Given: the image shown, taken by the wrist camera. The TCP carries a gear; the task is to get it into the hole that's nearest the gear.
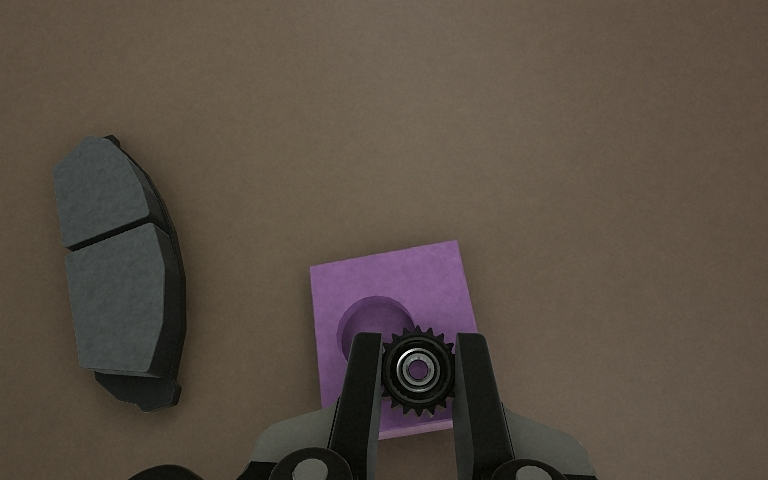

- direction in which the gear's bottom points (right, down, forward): [0.04, 0.39, 0.92]
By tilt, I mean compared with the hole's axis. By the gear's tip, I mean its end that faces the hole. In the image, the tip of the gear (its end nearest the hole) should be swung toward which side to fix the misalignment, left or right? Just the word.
right
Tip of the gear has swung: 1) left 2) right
1
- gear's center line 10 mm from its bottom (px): x=418, y=369
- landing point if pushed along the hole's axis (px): x=419, y=382
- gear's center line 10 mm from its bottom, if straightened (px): x=414, y=369
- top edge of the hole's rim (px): x=376, y=295
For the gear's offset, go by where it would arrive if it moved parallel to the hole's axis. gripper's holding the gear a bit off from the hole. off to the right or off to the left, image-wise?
to the right
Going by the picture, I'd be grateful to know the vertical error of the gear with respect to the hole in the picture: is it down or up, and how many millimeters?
Down, 13.1 mm
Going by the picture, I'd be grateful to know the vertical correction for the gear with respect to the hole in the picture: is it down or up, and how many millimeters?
Up, 13.1 mm
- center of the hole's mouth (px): x=375, y=334
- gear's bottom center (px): x=417, y=376
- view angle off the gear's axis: 8°
